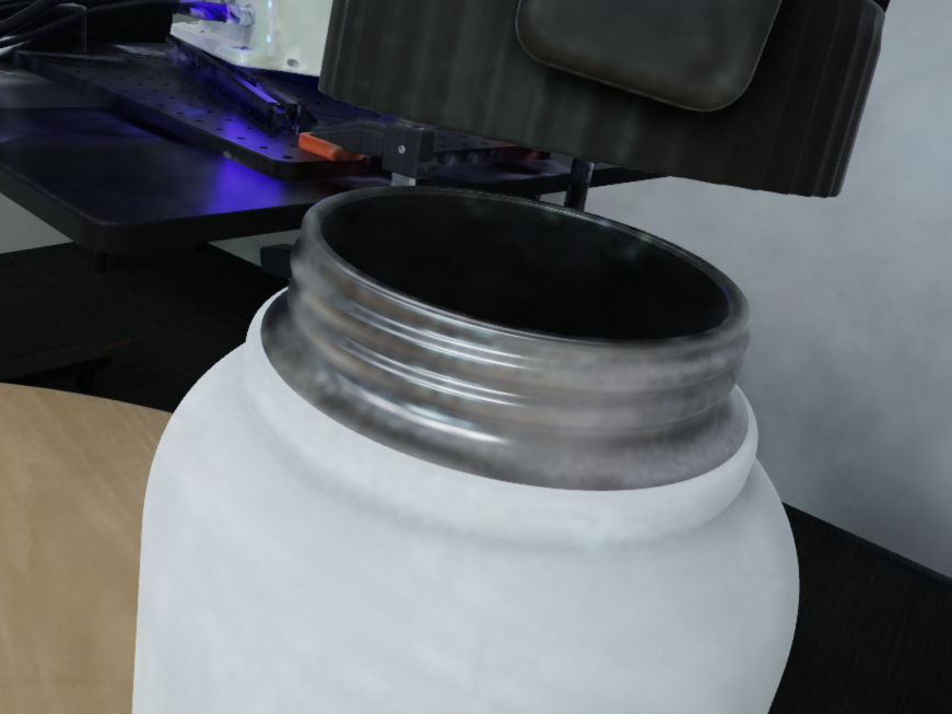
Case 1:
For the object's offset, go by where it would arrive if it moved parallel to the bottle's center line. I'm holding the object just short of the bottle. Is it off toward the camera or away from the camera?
It's off away from the camera.
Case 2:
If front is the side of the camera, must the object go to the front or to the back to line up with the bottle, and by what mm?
To the front, 11.1 mm.
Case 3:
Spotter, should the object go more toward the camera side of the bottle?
Yes
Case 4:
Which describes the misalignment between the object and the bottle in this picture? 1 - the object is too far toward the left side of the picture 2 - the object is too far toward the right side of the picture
2
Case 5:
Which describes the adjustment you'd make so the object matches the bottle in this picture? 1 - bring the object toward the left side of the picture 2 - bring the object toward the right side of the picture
1
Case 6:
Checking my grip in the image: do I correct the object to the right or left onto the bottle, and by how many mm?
Left, 2.7 mm
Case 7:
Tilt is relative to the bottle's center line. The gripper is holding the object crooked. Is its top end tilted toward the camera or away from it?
away
